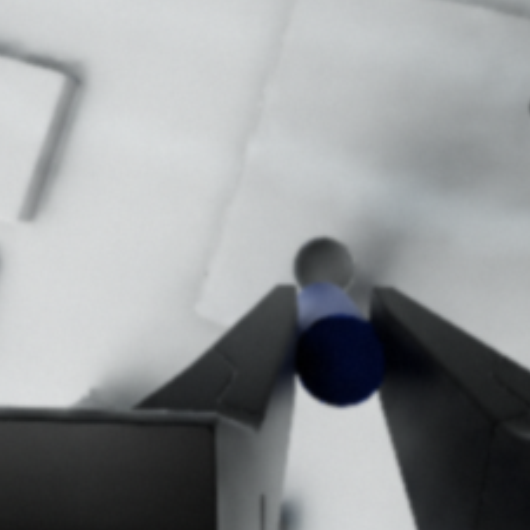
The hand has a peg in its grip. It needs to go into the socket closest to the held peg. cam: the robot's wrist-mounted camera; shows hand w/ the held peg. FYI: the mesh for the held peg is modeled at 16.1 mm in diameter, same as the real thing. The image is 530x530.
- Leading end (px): (322, 312)
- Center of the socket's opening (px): (324, 267)
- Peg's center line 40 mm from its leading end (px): (336, 348)
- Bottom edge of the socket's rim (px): (325, 299)
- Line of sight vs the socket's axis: 3°
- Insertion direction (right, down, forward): [0.15, 0.10, 0.98]
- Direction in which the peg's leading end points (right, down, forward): [0.04, 0.05, 1.00]
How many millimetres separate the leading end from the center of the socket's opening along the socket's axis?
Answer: Hard to tell when looking along the axis: probably 0 to 11 mm. A look from the side would settle it.
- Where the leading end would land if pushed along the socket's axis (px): (322, 311)
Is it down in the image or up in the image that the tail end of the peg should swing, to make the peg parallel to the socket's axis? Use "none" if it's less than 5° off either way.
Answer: none
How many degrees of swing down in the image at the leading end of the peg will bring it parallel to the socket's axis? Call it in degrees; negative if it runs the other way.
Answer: 3
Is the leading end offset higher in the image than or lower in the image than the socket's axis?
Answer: Lower
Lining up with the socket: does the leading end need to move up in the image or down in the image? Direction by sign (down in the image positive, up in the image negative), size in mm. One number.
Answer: -11.7
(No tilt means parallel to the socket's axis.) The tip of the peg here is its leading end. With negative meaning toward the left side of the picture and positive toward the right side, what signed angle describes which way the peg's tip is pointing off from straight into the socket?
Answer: -6°
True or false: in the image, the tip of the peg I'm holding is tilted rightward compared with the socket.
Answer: False
